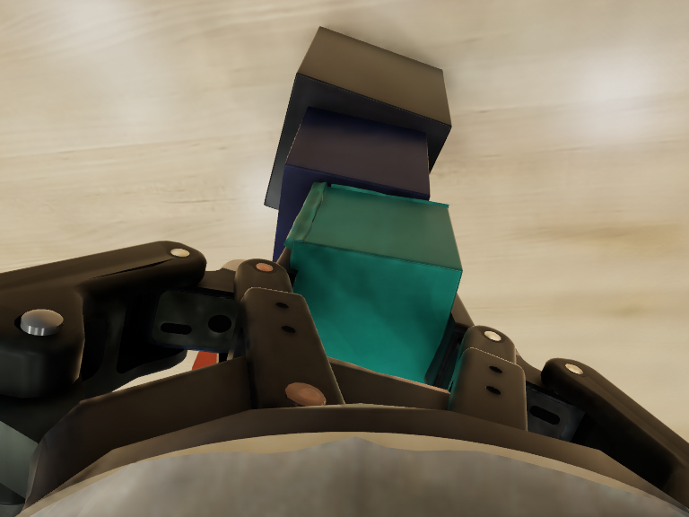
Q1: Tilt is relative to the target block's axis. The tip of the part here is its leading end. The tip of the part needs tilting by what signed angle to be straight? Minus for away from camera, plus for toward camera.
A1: +12°

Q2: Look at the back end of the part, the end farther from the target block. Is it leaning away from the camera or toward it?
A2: Toward it

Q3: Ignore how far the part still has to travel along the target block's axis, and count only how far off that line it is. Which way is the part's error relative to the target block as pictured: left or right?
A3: Right

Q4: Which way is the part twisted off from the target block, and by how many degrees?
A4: Counterclockwise, 3°

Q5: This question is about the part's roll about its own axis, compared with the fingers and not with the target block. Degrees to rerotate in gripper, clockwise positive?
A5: +7°

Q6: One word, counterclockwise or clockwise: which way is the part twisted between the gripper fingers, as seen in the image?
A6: counterclockwise

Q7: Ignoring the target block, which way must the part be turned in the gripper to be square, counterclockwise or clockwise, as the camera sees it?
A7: It must be turned clockwise in the gripper.
